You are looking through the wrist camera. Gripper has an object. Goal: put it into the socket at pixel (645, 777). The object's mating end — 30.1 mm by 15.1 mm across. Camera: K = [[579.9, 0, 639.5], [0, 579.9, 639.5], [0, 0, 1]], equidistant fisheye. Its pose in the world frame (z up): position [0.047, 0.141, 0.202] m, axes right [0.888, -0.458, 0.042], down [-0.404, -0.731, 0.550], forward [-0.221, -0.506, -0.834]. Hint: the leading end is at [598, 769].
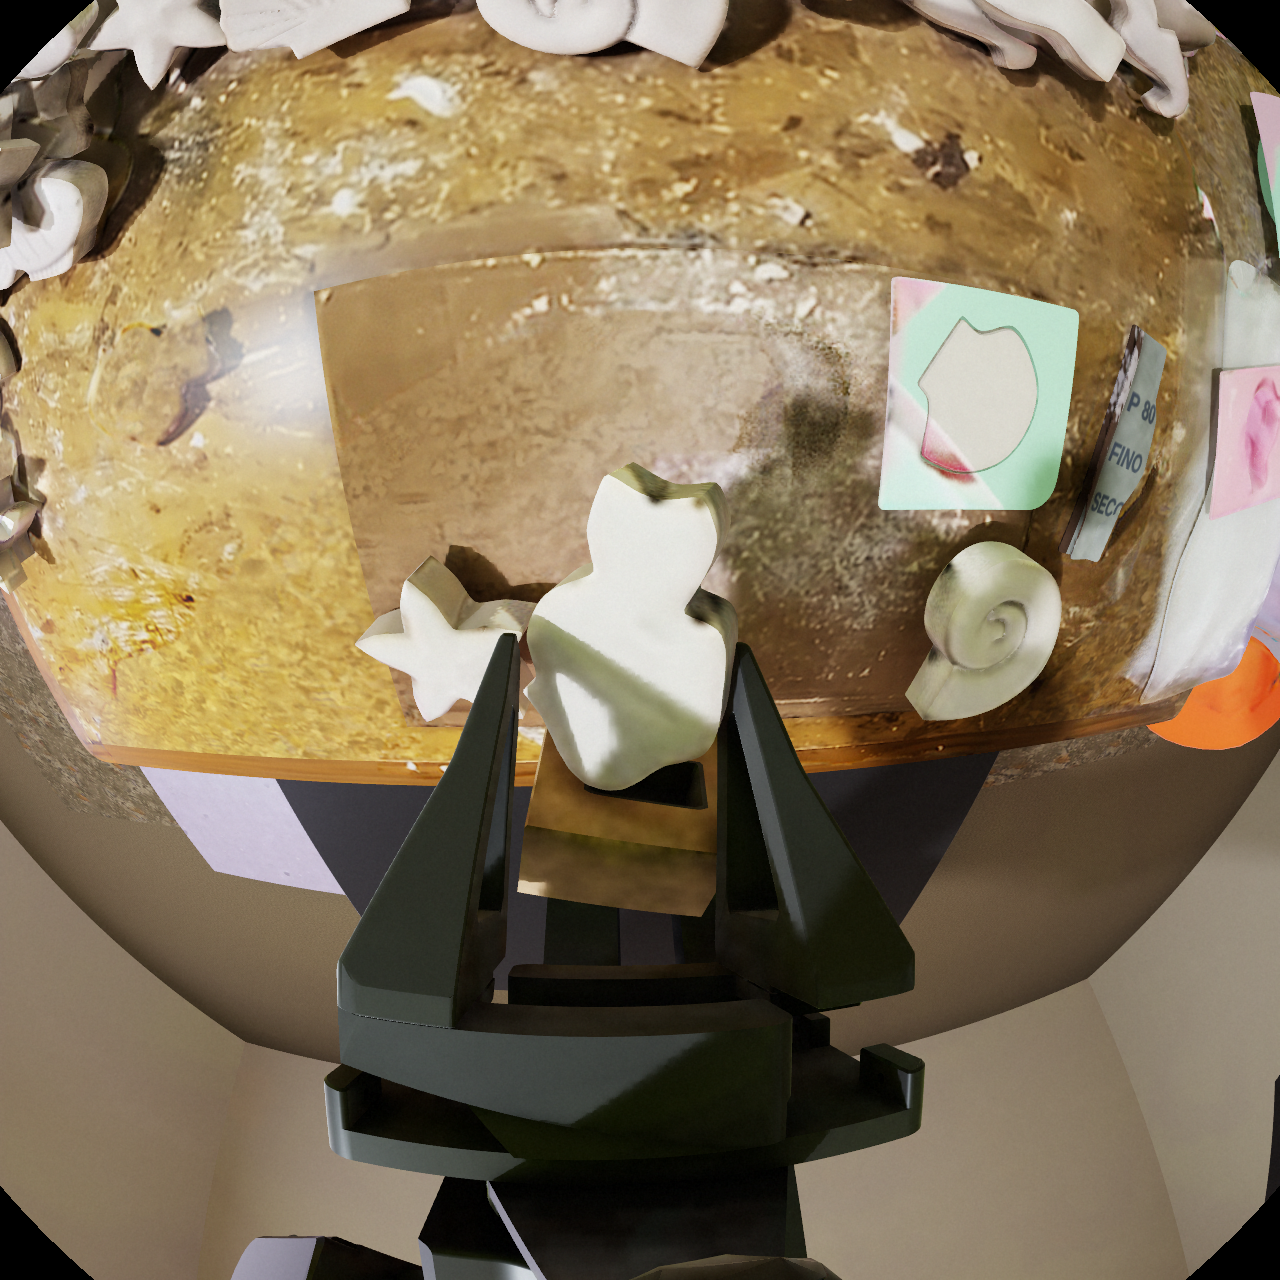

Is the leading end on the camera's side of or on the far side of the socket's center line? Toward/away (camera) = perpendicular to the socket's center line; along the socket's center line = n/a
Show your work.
Leading end at [598, 769], socket at [645, 777]
Gap along the axis ≈ 4.0 mm
Pushed straight in, it lands at [596, 779]
Its miss has a component of 15.7 px towards the camera
Scale that way ≈ 2.55 px/mm
Offset = 15.7 / 2.55 = 6.2 mm
So: Camera's side

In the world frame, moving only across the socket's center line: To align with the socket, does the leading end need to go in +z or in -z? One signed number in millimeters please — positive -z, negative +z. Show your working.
Move right ≈ 13.1 mm, along [0.76, -0.62, 0.21]
Move away from the camera ≈ 6.2 mm, along [0.17, -0.14, -0.98]
z: 13.1 × 0.21 + 6.2 × -0.98 = -3.3 mm
So: 3.3

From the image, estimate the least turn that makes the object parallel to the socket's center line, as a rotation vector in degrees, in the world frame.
[-1, 1, 1]

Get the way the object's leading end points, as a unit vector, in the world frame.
[-0.64, -0.77, -0.03]

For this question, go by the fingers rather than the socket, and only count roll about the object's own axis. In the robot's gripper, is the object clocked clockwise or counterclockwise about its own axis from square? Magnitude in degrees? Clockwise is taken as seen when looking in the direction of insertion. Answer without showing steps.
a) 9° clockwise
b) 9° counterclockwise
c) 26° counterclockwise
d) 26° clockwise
d

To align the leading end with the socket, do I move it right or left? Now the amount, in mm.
13.1 mm right

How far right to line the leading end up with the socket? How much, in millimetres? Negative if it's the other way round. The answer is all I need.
13.1

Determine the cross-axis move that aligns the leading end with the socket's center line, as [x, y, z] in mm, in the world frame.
[10.9, -9.0, -3.2]

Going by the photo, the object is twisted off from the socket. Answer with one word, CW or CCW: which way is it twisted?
CW

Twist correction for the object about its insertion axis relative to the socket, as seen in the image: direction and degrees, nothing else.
counterclockwise 21°

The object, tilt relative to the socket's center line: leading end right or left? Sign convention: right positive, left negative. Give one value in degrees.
-1

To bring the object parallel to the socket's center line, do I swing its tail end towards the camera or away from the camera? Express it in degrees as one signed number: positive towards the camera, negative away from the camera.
-1
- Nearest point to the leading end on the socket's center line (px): [648, 767]
